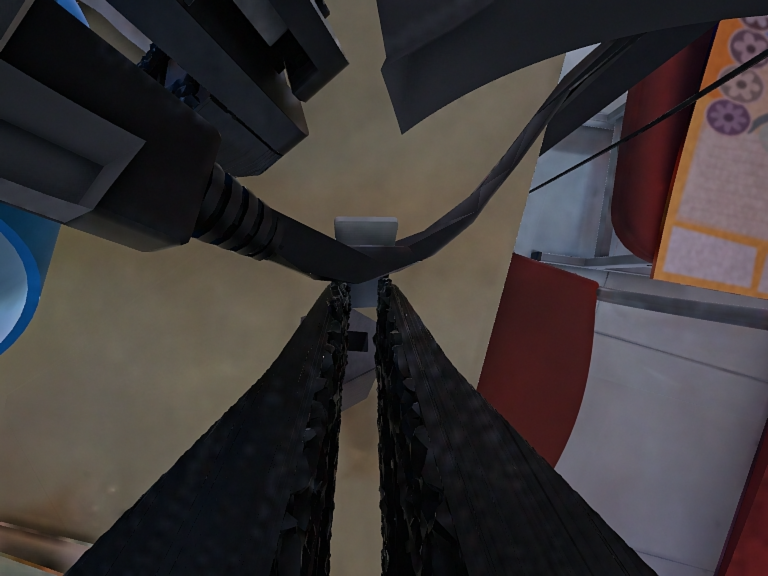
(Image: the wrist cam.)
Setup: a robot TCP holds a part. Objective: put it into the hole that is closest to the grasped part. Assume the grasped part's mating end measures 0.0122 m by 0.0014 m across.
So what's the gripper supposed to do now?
Swing the part's rear end 6 deg right and 6 deg to the far side, pivoting on its leading end. Roll it 5 deg clockwise, as seen from its rear end. Move the part 4 mm left. Then push it straight in.
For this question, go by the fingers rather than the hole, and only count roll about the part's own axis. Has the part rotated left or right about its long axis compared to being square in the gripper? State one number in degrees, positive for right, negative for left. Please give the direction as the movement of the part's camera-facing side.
5
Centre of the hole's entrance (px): [340, 339]
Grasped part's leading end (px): [361, 305]
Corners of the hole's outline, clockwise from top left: [312, 327], [368, 332], [368, 352], [309, 348]
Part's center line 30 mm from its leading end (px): [367, 223]
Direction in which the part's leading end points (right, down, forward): [-0.10, 0.58, 0.81]
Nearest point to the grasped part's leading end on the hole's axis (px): [346, 305]
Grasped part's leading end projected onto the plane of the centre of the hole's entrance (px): [353, 340]
